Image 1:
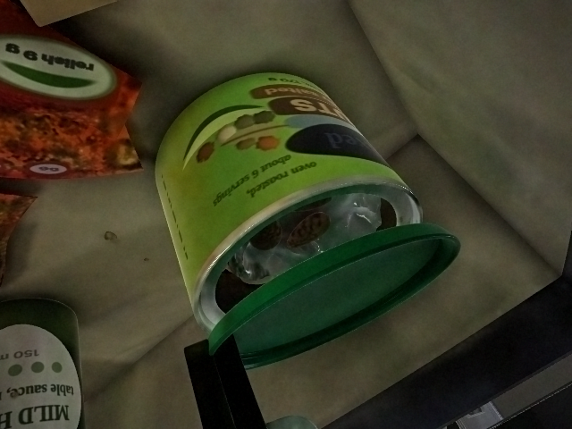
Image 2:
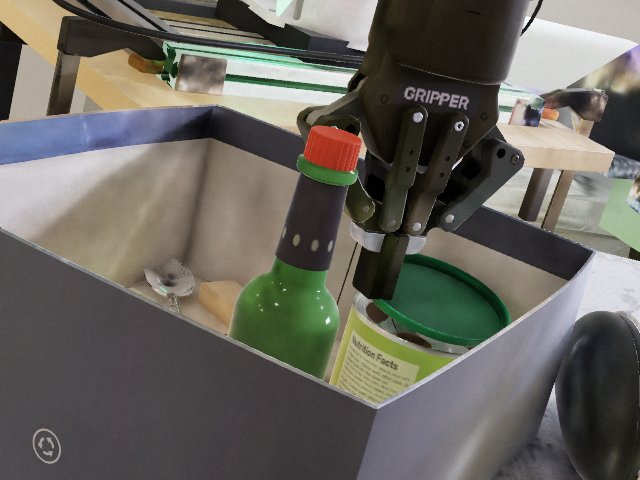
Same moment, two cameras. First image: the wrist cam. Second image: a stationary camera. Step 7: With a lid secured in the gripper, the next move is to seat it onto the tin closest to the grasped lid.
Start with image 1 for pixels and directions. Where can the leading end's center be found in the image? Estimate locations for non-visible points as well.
(330, 297)
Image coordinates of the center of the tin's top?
(316, 275)
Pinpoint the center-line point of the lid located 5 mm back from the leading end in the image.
(337, 310)
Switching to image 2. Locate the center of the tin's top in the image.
(428, 319)
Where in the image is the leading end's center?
(433, 302)
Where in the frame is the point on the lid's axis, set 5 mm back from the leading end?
(436, 294)
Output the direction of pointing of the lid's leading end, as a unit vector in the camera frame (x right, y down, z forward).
[-0.32, 0.84, 0.43]
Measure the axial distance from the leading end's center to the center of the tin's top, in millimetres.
10.0 mm
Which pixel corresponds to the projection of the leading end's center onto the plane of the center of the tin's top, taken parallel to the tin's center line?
(428, 318)
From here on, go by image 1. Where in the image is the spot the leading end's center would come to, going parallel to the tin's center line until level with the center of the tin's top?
(317, 273)
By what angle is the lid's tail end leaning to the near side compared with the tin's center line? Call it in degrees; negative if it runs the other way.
-8.8
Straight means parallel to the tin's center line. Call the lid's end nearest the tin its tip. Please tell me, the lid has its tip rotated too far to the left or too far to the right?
Too far to the right.
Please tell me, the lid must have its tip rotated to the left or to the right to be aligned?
To the left.
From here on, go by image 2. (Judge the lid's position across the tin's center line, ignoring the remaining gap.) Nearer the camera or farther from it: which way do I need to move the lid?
Nearer the camera.
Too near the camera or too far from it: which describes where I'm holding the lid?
Too far from it.
